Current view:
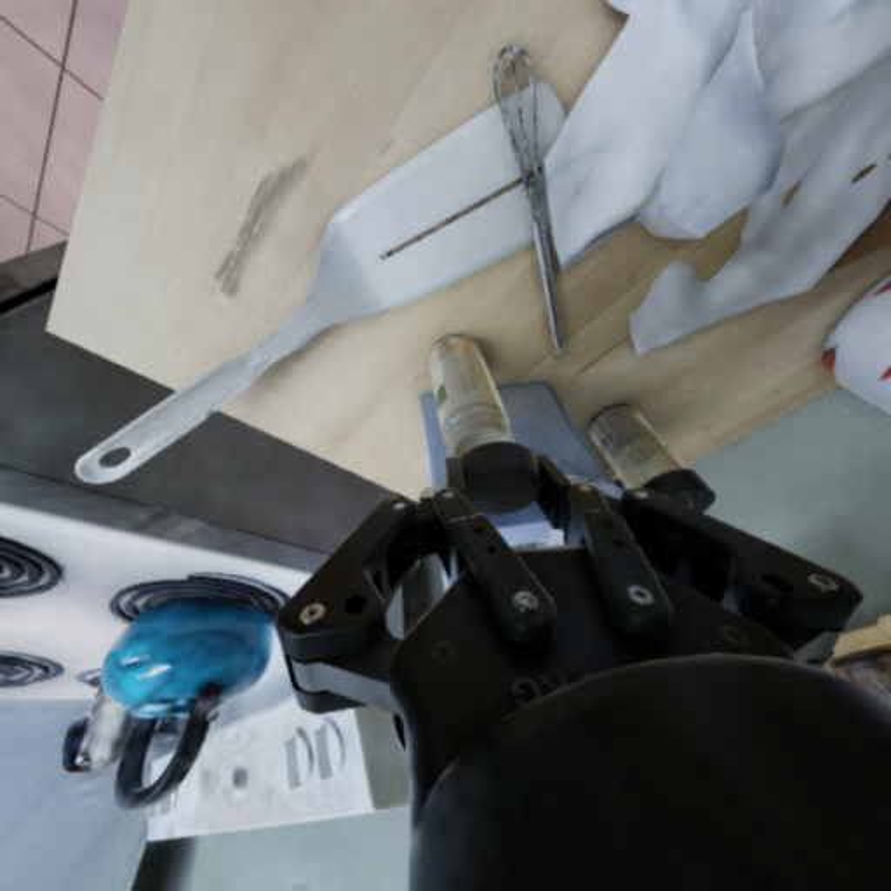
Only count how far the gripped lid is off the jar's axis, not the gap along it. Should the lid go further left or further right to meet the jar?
left

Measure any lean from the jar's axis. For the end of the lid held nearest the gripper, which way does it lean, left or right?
left

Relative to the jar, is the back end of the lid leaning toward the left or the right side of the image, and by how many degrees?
Toward the left side, 7 degrees
